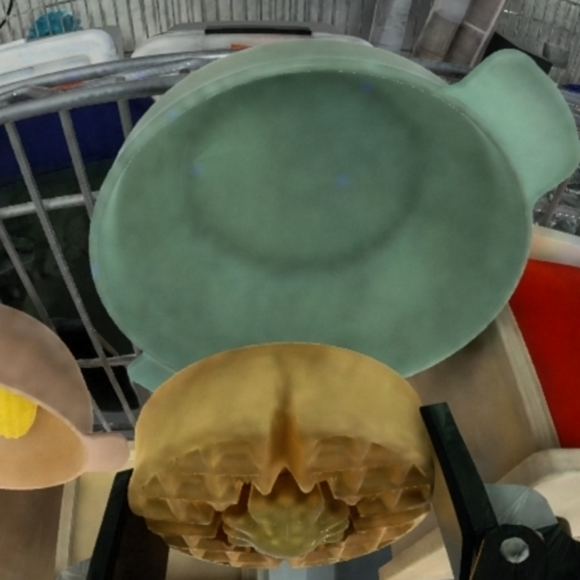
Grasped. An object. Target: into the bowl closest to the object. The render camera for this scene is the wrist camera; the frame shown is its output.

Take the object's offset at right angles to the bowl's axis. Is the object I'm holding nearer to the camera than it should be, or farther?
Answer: It's farther than it should be.
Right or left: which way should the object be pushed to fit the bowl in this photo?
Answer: It should be pushed to the right.
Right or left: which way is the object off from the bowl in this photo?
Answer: It's off to the left.
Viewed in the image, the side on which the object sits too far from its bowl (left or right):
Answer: Left
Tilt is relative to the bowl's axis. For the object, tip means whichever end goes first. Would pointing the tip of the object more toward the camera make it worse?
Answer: No
